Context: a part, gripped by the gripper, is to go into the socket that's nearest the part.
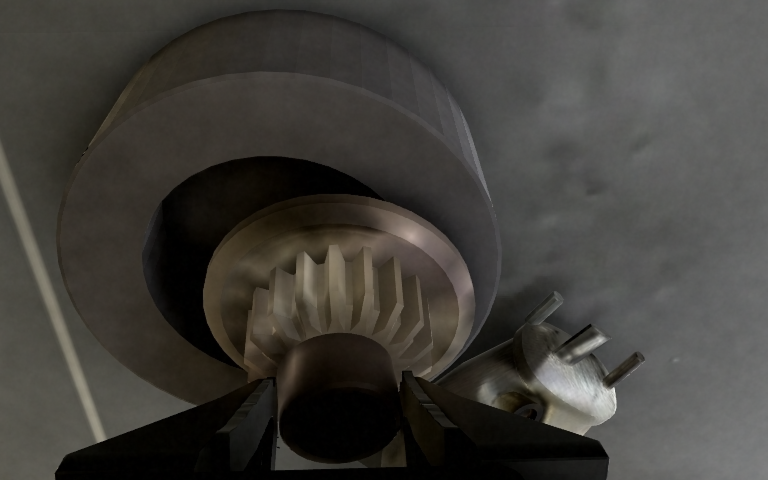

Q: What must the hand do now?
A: Tilt the part's rear end 3.5 degrees towards the camera, pivoting on its leading end. Shift the part 17.3 mm left and 3.6 mm towards the camera. Then push it straight in.
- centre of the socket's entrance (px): (284,279)
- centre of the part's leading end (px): (341,299)
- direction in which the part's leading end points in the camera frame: [-0.04, -0.63, 0.77]
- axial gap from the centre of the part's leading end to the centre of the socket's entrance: 3.5 mm
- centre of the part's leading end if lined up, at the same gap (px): (283,287)
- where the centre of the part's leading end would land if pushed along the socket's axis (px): (341,292)
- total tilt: 3.5 degrees
